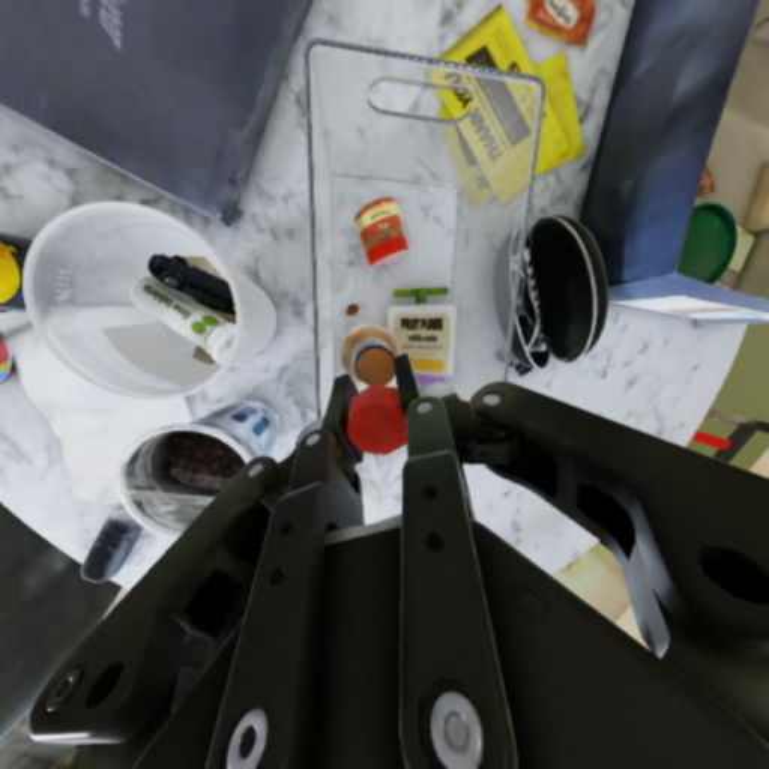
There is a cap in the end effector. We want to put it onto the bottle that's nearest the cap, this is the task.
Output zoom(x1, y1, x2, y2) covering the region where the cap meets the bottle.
zoom(320, 290, 480, 450)
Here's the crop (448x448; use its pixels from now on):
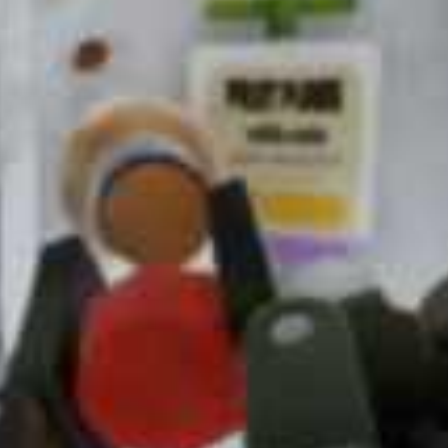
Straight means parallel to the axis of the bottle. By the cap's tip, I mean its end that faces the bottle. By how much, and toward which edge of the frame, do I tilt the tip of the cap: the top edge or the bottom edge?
14° toward the bottom edge
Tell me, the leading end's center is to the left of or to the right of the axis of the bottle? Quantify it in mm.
left, 2.4 mm
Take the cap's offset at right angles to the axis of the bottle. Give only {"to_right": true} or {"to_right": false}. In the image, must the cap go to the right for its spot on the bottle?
{"to_right": true}
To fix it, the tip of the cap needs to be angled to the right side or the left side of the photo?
It needs to be angled to the left side.
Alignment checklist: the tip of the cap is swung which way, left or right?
right
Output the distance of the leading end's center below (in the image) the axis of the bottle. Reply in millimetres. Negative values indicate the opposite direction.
11.6
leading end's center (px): (167, 337)
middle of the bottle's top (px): (159, 220)
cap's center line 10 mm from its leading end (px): (166, 377)
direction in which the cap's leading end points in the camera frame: [0.01, -0.44, 0.90]
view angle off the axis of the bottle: 11°
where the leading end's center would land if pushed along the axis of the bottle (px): (147, 280)
